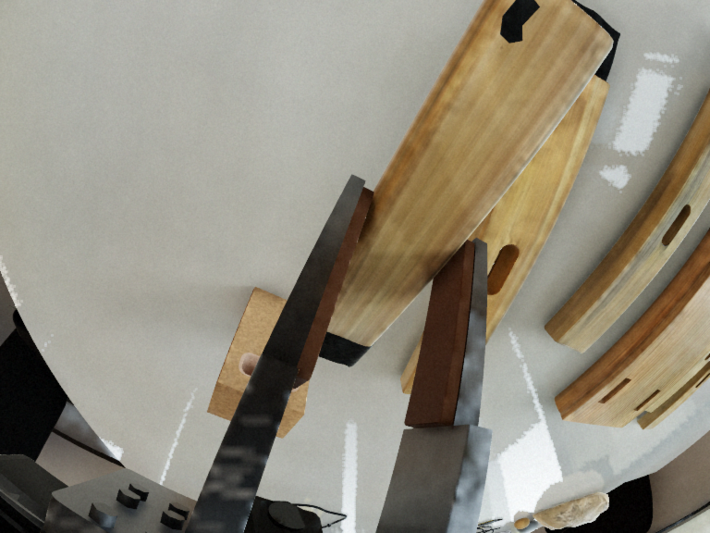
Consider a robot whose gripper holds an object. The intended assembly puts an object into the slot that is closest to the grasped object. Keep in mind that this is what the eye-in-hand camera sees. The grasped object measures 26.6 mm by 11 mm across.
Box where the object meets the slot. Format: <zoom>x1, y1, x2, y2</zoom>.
<zoom>110, 70, 510, 470</zoom>
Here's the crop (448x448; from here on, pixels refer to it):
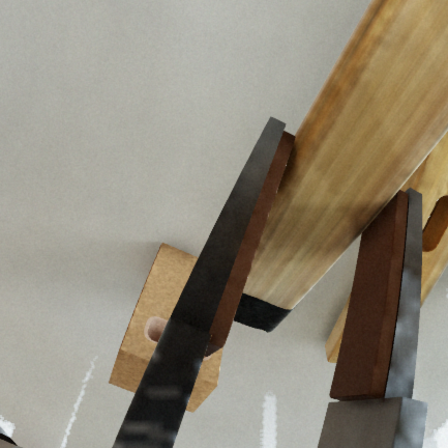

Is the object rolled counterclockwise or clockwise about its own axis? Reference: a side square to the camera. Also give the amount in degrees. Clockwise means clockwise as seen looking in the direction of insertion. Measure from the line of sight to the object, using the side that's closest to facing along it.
Counterclockwise, 18°

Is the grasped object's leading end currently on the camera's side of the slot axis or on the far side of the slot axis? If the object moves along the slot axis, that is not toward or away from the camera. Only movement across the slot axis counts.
Camera's side

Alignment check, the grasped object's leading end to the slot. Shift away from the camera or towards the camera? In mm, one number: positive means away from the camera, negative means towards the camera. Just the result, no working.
1.0

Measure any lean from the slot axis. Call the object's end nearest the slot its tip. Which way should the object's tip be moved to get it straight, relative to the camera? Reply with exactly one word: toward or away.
toward

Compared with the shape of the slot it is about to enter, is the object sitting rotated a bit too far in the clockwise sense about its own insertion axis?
Yes

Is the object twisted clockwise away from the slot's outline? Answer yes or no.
Yes

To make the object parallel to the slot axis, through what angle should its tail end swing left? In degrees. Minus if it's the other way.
-1
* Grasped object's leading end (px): (241, 311)
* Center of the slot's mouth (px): (179, 338)
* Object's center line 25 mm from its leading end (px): (267, 275)
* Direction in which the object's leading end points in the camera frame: [-0.39, 0.63, 0.67]
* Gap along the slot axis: 35.5 mm
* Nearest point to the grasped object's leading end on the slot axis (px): (208, 287)
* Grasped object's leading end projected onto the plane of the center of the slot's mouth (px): (206, 358)
